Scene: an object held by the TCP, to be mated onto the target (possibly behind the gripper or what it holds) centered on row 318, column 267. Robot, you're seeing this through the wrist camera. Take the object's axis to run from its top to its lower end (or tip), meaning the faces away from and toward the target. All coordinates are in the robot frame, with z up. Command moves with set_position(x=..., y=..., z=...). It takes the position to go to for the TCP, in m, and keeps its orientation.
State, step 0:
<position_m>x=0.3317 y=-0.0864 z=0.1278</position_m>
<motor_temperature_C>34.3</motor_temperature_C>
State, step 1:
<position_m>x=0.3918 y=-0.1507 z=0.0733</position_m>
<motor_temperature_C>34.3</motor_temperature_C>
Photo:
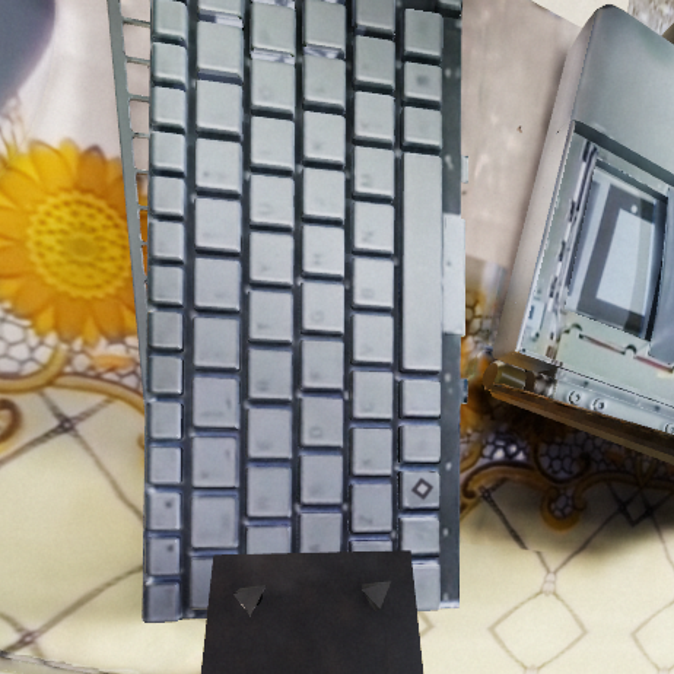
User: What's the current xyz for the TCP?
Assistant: x=0.3918 y=-0.1507 z=0.0733
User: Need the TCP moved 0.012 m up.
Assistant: set_position(x=0.3918, y=-0.1507, z=0.0853)
